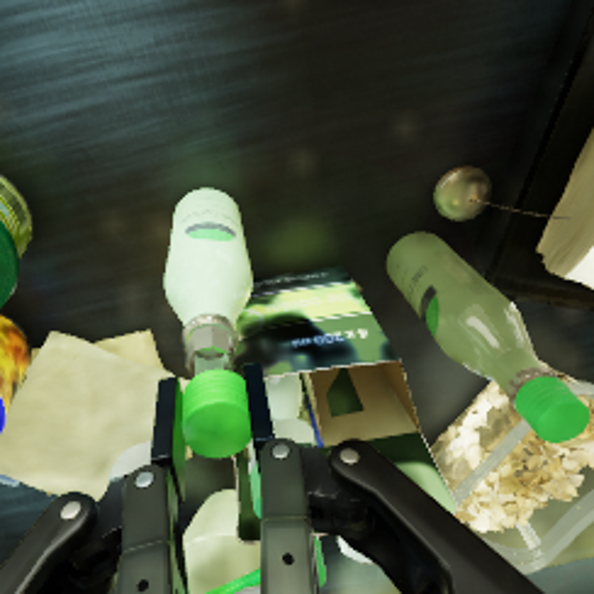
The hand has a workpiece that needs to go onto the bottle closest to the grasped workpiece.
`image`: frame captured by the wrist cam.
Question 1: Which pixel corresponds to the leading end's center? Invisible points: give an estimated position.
(217, 394)

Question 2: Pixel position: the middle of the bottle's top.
(210, 366)

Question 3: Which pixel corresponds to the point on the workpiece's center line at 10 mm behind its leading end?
(217, 414)

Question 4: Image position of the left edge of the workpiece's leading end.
(183, 396)

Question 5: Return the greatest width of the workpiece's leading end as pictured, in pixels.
67

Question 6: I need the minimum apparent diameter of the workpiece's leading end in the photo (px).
54

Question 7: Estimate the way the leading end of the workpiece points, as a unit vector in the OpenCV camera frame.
[-0.06, -0.34, 0.94]

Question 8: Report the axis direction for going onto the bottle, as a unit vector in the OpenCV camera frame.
[-0.06, -0.36, 0.93]

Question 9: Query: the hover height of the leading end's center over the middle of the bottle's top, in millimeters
19

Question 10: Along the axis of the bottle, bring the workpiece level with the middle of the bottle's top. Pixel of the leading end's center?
(215, 361)
